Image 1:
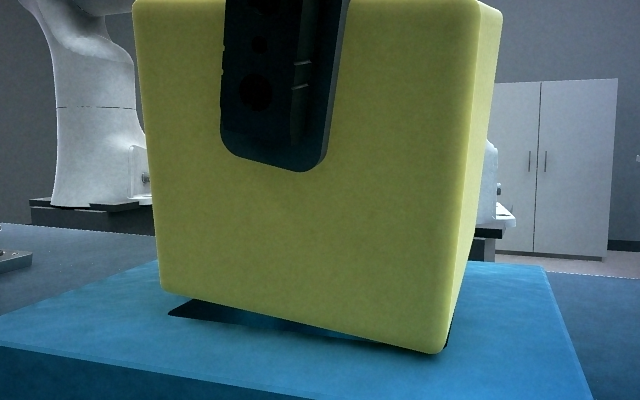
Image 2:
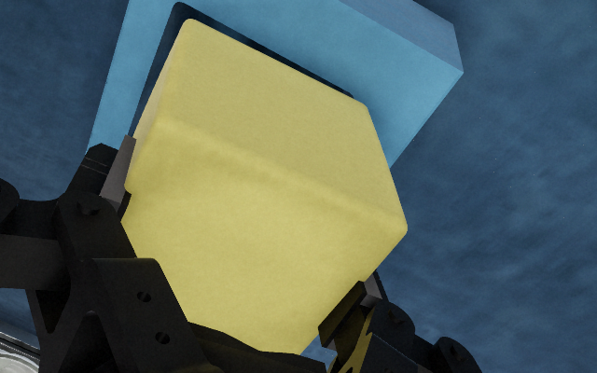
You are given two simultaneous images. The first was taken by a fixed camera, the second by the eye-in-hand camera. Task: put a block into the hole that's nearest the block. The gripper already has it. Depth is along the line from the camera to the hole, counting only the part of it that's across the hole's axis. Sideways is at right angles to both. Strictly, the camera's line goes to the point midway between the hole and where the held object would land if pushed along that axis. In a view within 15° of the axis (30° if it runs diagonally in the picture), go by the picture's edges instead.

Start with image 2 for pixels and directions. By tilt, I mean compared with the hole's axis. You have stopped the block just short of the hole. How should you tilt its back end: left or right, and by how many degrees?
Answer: Left, 11.1°
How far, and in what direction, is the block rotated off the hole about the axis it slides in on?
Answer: 2.5 degrees clockwise
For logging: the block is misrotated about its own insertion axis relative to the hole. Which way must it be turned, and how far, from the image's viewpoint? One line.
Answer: counterclockwise 2.5 degrees
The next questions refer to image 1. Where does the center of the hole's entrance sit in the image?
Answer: [335, 288]
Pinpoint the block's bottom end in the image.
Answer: [336, 261]
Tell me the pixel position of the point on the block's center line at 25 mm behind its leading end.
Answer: [339, 178]
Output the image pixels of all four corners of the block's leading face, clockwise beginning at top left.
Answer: [158, 294], [280, 207], [473, 236], [440, 361]
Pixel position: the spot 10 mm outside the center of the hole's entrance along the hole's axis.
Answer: [335, 256]
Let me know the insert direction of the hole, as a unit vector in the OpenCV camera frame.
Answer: [0.00, 0.99, 0.12]
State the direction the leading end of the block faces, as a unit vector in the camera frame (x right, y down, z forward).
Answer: [-0.02, 0.94, 0.33]
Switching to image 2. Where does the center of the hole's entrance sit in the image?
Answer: [231, 124]
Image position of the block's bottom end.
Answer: [239, 139]
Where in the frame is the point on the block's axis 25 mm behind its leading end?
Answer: [236, 178]
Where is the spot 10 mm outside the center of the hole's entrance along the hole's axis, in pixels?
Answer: [223, 136]
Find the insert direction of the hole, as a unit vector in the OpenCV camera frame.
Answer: [0.16, -0.58, 0.80]
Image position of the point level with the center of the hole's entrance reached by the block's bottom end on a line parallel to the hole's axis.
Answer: [245, 126]
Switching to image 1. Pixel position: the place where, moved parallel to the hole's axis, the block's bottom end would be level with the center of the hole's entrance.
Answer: [336, 294]
